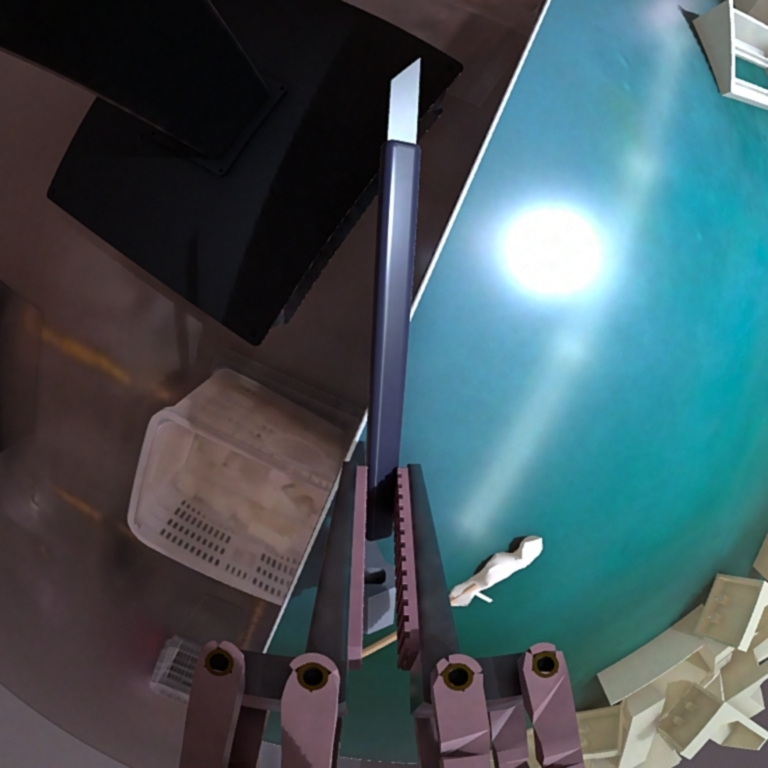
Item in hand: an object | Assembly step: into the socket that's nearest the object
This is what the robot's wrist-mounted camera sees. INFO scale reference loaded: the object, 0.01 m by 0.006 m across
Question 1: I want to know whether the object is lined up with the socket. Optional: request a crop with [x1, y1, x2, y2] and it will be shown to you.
[260, 440, 460, 640]
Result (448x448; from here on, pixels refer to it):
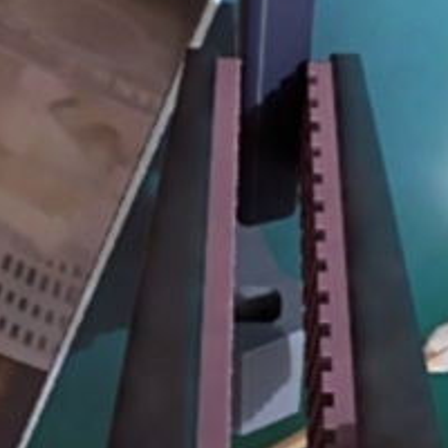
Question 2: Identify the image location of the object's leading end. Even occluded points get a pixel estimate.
[263, 216]
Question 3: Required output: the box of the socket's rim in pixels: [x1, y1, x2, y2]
[204, 285, 282, 323]
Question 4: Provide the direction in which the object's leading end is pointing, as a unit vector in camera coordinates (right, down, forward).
[-0.06, 0.95, 0.32]
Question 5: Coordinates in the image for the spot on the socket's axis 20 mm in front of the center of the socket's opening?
[245, 215]
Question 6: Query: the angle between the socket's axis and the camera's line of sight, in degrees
44 degrees
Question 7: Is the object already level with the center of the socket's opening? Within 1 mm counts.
No
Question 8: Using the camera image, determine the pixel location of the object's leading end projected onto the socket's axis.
[245, 215]
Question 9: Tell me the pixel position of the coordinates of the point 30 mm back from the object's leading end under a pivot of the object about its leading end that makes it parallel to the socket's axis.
[269, 48]
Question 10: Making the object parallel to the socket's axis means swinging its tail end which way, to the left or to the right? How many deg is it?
Left, 1 degree
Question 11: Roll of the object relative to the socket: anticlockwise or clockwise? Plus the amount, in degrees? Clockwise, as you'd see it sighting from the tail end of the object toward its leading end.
Anticlockwise, 22 degrees
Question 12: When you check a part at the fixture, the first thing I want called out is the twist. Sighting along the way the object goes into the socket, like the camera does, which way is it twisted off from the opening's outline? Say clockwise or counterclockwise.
counterclockwise
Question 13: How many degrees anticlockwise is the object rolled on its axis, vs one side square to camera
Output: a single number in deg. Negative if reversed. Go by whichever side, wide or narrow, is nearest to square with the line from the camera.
24
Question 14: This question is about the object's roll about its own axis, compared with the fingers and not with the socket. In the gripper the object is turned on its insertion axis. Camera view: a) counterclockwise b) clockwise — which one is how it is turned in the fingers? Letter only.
a
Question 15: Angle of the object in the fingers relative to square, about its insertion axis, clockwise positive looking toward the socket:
-21°
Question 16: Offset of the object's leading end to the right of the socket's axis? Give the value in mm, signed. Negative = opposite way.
3
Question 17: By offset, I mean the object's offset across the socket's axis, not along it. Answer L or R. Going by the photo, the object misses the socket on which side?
R
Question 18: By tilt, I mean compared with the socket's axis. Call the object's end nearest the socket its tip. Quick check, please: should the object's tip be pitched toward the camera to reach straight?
Yes
